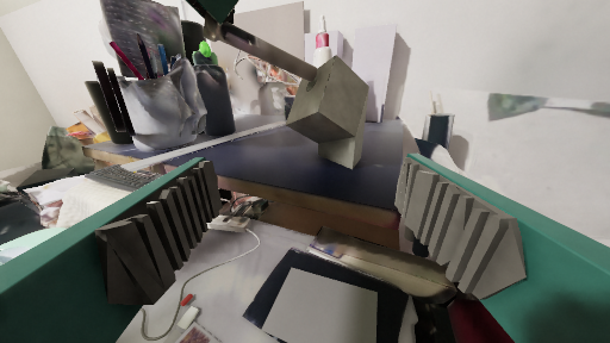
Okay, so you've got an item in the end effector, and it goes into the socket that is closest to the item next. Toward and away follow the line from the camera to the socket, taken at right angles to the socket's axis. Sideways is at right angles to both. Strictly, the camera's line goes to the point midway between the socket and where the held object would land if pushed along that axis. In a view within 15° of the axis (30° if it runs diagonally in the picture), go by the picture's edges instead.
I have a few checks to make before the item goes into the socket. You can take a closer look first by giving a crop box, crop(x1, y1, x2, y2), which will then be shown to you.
crop(230, 10, 350, 130)
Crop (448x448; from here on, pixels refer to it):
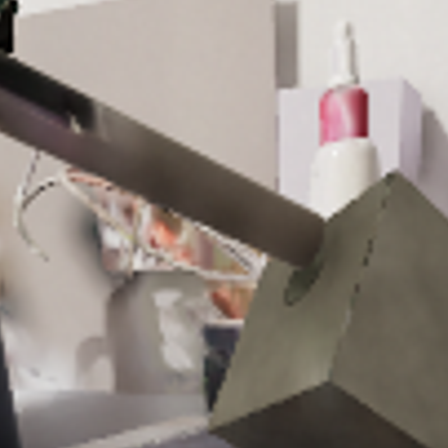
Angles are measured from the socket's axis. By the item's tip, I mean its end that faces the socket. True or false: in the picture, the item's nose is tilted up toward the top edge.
True
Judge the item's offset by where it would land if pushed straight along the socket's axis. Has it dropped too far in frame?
No
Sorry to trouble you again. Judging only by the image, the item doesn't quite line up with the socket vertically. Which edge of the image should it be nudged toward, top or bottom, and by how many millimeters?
Bottom, 8 mm
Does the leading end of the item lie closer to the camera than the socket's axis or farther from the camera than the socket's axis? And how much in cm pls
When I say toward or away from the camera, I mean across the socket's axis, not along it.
Hard to tell from this view: somewhere between 1.1 cm closer and 0.5 cm farther. I'd look again from closer, or from another side.
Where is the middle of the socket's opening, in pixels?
[304, 275]
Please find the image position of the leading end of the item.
[310, 242]
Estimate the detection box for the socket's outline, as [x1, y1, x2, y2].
[286, 249, 322, 301]
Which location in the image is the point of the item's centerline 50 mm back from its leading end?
[150, 165]
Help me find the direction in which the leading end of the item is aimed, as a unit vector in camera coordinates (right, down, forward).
[0.86, 0.16, 0.48]
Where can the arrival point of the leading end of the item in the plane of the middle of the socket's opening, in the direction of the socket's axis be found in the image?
[321, 251]
